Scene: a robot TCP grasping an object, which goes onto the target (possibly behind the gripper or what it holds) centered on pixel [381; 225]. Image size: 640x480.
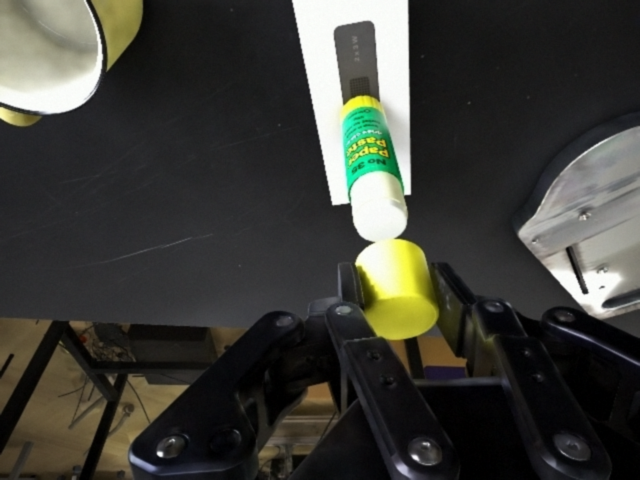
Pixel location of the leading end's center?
(390, 264)
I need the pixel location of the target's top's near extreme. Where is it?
(378, 205)
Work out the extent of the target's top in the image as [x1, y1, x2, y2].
[356, 205, 407, 243]
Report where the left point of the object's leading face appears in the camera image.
(355, 269)
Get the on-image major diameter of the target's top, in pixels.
52 px
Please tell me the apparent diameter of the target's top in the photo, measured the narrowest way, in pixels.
37 px
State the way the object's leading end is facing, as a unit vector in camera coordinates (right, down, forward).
[0.00, -0.69, 0.73]
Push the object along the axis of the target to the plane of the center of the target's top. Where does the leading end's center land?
(382, 222)
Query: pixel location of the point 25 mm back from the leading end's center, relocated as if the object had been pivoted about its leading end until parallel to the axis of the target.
(398, 311)
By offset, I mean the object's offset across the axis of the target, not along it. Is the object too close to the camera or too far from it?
Too close
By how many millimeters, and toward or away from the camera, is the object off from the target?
1.6 mm toward the camera.
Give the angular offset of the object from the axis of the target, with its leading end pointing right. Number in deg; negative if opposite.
0.1
